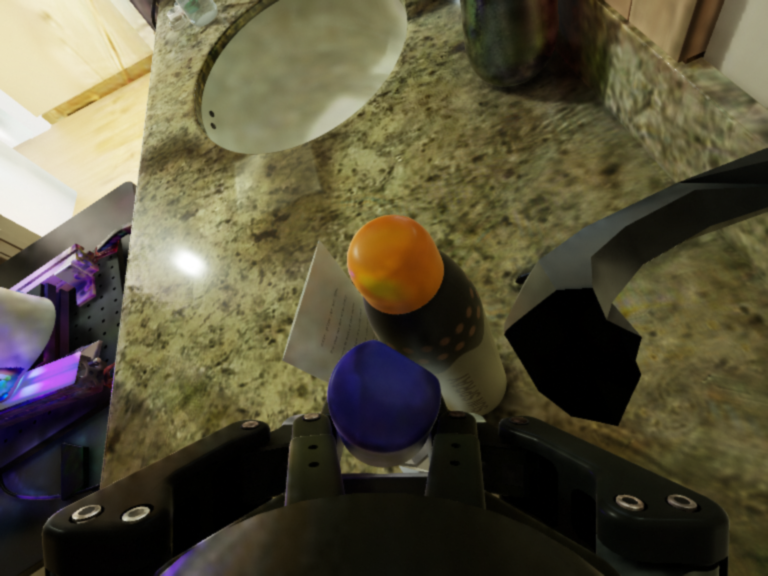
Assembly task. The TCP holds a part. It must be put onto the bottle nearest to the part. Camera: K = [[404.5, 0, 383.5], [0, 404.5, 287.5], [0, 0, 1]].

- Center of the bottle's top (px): (409, 439)
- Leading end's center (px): (384, 416)
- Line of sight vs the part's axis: 11°
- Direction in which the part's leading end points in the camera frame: [0.00, 0.48, 0.88]
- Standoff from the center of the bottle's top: 34.3 mm
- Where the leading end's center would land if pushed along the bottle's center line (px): (408, 430)

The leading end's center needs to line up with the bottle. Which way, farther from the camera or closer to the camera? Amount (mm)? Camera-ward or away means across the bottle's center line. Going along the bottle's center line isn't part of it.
Closer, 1.9 mm

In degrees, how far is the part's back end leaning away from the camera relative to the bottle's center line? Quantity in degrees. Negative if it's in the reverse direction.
-16

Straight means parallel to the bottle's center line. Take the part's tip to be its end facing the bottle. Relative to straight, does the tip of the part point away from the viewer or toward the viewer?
away
